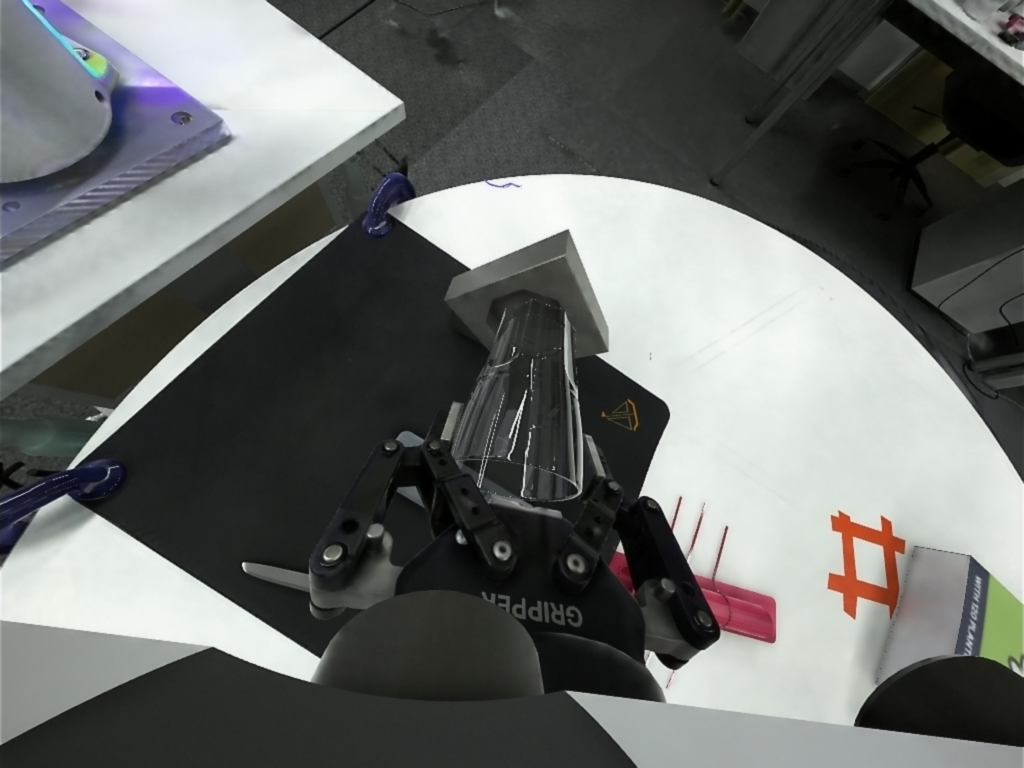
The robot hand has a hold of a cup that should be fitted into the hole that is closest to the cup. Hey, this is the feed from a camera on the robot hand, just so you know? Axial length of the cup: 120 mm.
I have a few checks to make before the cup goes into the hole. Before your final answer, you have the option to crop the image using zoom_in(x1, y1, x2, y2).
zoom_in(380, 160, 740, 520)
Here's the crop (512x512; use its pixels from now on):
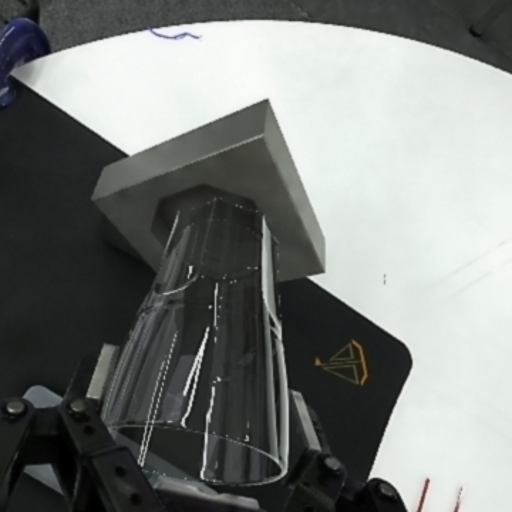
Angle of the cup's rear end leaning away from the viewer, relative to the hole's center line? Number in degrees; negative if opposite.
-0.4
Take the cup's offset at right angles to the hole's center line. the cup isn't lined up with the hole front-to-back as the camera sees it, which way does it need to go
forward, toward the camera
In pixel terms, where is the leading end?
[222, 239]
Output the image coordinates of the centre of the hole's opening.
[209, 232]
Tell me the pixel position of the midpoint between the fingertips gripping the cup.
[197, 372]
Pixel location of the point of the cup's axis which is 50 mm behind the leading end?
[209, 314]
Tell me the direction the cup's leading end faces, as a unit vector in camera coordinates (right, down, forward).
[0.17, -0.83, 0.53]
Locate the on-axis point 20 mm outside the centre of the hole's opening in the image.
[203, 260]
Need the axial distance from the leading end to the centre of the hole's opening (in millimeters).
0.6 mm
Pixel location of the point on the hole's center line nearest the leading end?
[209, 233]
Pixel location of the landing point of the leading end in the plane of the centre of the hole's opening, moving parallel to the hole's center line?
[222, 238]
